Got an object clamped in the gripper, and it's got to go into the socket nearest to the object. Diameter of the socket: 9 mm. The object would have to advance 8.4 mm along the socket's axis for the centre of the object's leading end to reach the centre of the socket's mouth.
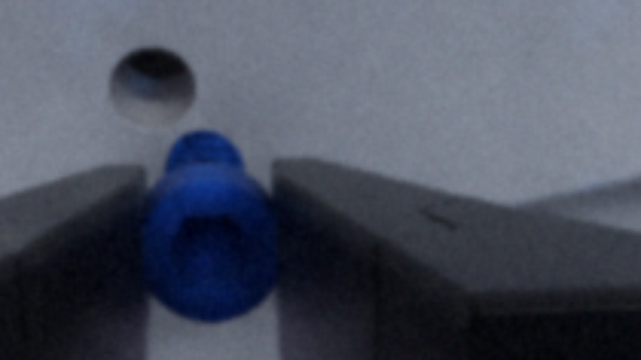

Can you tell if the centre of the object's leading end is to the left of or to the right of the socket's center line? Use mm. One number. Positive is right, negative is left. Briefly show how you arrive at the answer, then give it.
Leading end at (204, 167), socket at (152, 89)
Gap along the axis ≈ 8.4 mm
Pushed straight in, it lands at (207, 133)
Its miss has a component of 60.4 px right
Scale that way ≈ 9.38 px/mm
Offset = 60.4 / 9.38 = 6.4 mm
=> 6.4
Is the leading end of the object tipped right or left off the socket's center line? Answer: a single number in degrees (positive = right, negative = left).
-2
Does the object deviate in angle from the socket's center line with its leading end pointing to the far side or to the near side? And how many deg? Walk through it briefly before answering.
Leading end at (204, 167)
20 mm back along its center line: (209, 227)
If it were straight, that would be at (197, 261)
The difference has a component of 33.6 px to the near side
At about 10.01 px/mm, that's 33.6 / 10.01 = 3.4 mm
Its back end leans asin(3.4 / 20) = 10° that way, so its leading end points to the far side
=> far side, 10°
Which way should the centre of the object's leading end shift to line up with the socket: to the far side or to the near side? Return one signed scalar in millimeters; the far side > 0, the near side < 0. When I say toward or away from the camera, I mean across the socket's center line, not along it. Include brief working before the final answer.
Leading end at (204, 167), socket at (152, 89)
Gap along the axis ≈ 8.4 mm
Pushed straight in, it lands at (207, 133)
Its miss has a component of 37.9 px to the far side
Scale that way ≈ 8.68 px/mm
Offset = 37.9 / 8.68 = 4.4 mm
=> -4.4
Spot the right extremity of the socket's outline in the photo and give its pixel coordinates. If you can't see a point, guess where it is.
(194, 94)
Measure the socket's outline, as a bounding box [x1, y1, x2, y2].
[109, 49, 194, 128]
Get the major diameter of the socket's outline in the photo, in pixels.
85 px
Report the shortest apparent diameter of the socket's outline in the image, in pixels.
79 px
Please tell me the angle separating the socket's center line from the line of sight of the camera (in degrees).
23°
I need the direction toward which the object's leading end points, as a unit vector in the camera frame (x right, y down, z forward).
[-0.07, -0.12, 0.99]
